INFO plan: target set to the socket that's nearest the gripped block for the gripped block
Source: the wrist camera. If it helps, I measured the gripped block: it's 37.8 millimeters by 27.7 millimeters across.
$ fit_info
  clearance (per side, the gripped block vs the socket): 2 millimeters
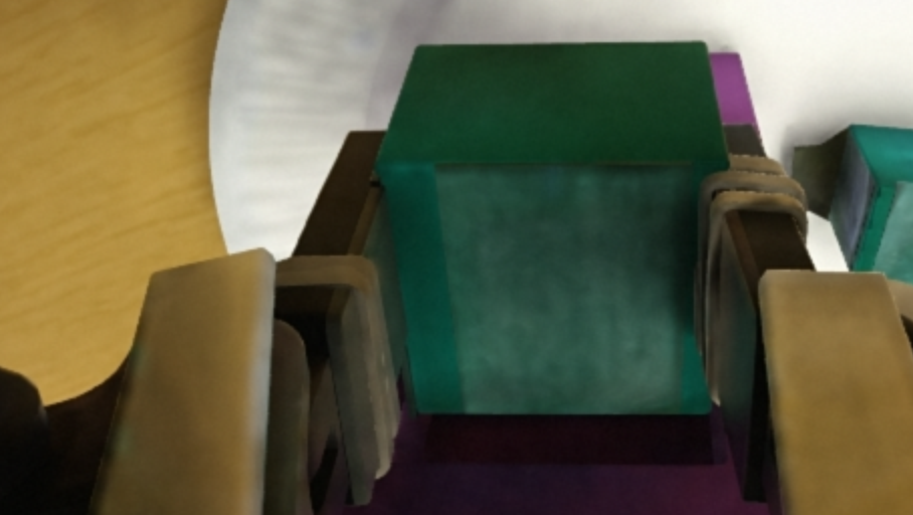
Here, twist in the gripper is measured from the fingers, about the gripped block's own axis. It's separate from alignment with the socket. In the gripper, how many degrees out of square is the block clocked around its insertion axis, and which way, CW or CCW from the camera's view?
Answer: 2° CW

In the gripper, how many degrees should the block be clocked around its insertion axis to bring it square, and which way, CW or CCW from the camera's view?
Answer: 2° CCW

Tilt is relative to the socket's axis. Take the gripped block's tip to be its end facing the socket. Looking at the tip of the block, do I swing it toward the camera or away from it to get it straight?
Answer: Toward

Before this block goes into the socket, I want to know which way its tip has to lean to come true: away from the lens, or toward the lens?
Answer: Toward the lens

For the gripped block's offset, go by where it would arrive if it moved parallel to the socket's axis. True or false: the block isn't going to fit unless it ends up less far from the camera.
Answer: True
